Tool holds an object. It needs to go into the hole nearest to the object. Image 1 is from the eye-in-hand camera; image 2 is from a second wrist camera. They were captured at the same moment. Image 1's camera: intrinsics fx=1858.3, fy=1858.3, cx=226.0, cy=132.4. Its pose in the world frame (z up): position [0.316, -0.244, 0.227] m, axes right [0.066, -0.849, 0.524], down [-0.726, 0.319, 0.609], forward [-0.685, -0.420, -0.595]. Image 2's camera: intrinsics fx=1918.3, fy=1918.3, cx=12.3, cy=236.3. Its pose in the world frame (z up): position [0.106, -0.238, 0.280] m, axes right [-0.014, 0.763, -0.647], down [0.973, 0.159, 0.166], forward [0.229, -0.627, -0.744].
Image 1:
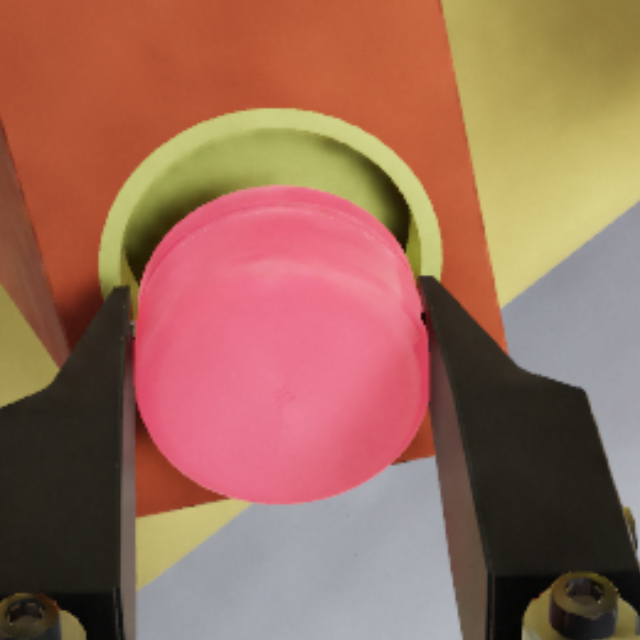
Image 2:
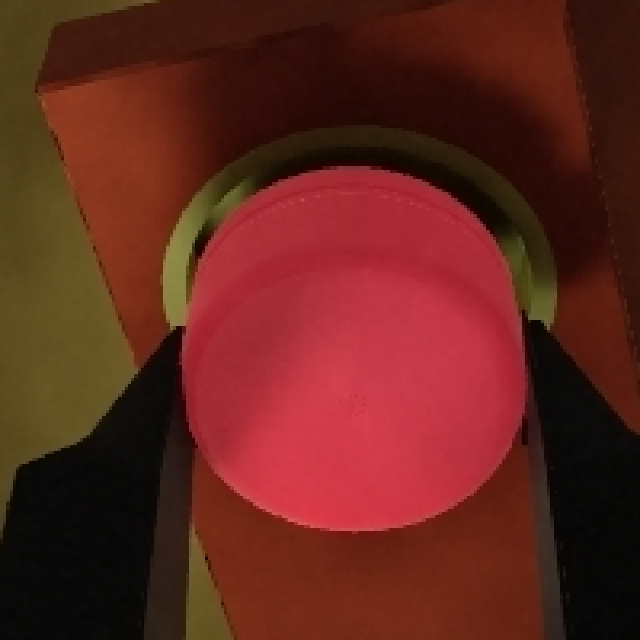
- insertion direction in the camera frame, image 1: [-0.03, -0.40, 0.92]
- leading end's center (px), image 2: [351, 306]
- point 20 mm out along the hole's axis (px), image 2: [354, 413]
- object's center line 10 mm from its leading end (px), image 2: [350, 359]
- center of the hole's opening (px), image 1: [270, 266]
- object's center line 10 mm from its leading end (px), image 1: [281, 354]
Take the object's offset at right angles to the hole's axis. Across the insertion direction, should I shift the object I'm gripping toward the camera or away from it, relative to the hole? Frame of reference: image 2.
I should shift it away from the camera.
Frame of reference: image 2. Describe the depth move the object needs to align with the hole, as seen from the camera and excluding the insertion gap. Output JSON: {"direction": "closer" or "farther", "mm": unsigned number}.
{"direction": "farther", "mm": 2.2}
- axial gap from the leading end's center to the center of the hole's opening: 5.3 mm
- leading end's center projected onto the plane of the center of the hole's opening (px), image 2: [351, 276]
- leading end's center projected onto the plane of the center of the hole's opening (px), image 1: [274, 282]
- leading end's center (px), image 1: [277, 304]
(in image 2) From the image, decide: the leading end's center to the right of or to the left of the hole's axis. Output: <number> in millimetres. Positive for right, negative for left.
-0.5
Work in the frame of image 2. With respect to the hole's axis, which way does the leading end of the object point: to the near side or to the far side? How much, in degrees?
4 degrees to the far side
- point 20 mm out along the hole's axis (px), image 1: [281, 353]
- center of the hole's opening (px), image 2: [356, 294]
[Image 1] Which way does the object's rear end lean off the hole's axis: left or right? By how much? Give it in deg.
1 degree left
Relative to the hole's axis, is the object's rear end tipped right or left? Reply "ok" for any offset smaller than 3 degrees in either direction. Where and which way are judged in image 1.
ok
